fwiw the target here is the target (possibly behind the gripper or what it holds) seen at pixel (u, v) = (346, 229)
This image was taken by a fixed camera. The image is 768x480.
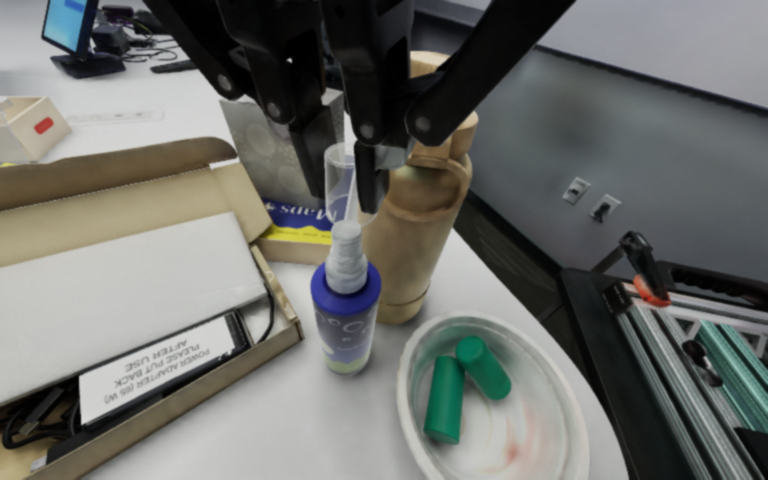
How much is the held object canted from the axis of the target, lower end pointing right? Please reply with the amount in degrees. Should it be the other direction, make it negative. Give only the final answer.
+4

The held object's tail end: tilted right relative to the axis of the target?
No

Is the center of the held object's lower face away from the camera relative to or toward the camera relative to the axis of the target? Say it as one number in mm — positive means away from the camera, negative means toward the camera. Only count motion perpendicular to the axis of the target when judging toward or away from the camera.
0

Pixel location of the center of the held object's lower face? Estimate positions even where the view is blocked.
(352, 210)

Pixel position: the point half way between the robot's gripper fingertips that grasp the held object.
(350, 193)

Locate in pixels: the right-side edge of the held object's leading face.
(377, 210)

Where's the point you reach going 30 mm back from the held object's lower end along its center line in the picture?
(348, 159)

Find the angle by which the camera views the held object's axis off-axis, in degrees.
50°

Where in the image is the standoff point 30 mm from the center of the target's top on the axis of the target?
(347, 185)

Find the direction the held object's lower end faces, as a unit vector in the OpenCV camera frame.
[-0.05, 0.68, 0.73]

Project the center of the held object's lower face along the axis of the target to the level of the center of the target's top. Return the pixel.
(351, 229)
